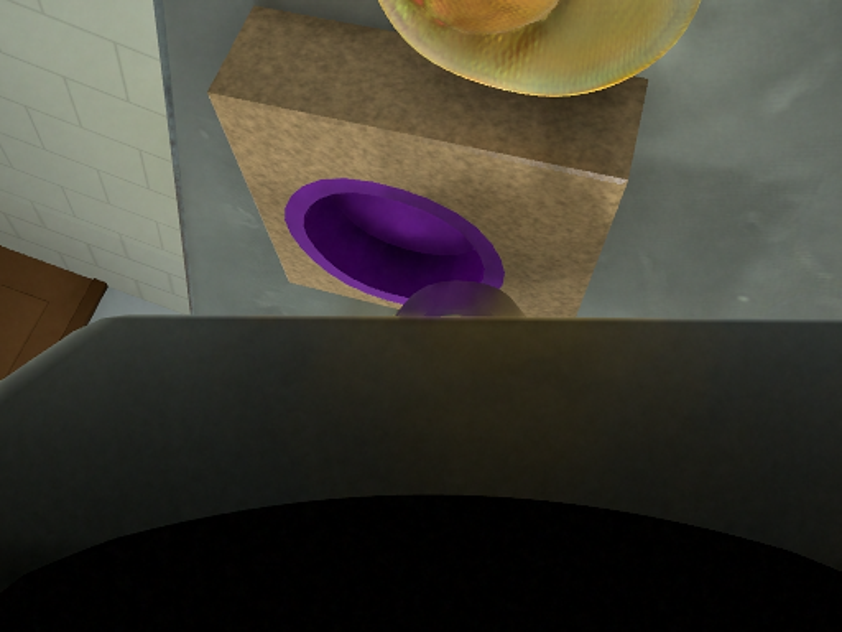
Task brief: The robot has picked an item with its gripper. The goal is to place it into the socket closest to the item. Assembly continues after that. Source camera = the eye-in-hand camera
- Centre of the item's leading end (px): (458, 324)
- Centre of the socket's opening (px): (392, 252)
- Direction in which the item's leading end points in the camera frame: [0.03, -0.71, 0.70]
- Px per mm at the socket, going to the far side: 1.8
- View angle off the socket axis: 62.2°
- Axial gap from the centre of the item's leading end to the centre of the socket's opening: 15.0 mm
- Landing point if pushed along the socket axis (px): (473, 273)
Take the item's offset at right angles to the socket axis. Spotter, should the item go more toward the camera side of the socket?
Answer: No
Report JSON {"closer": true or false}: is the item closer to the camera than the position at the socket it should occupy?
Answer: {"closer": true}
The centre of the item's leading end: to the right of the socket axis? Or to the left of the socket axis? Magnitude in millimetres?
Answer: 21.6 mm right
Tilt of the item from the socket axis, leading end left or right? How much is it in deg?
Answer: 10.9° left
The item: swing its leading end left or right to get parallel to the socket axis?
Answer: Right
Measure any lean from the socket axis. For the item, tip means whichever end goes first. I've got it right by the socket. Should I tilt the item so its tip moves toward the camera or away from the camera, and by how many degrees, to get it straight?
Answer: Tip toward the camera, 22.1°
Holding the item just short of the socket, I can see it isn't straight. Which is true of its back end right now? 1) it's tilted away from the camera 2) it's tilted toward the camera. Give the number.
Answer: 2
